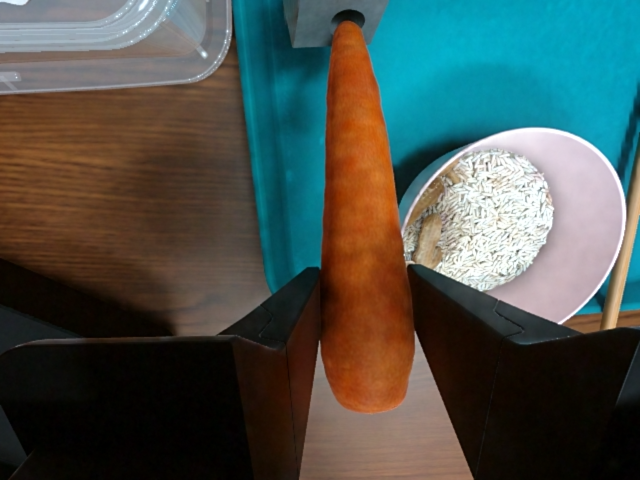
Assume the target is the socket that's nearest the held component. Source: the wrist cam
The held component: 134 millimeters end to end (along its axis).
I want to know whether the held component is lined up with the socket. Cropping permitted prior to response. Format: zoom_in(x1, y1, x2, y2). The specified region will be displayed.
zoom_in(240, 0, 400, 160)
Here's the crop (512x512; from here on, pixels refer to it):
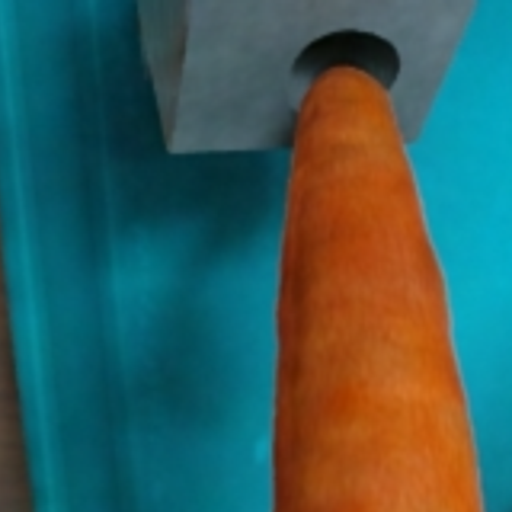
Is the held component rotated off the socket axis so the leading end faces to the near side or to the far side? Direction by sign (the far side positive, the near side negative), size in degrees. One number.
2
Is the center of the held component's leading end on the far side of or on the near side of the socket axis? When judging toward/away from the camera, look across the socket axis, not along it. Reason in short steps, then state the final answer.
Leading end at (342, 76), socket at (343, 75)
Gap along the axis ≈ 2.1 mm
Pushed straight in, it lands at (338, 60)
Its miss has a component of 16.2 px to the near side
Scale that way ≈ 6.5 px/mm
Offset = 16.2 / 6.5 = 2.5 mm
So: near side
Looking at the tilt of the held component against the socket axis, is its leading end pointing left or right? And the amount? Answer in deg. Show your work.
Leading end at (342, 76)
50 mm back along its center line: (367, 491)
If it were straight, that would be at (439, 483)
The difference has a component of 71.6 px left
At about 9.55 px/mm, that's 71.6 / 9.55 = 7.5 mm
Its rear end leans asin(7.5 / 50) = 9° that way, so its leading end points right
So: right, 9 degrees
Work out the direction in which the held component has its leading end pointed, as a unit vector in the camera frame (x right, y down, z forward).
[-0.04, -0.99, 0.16]
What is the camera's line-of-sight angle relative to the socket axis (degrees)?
50 degrees
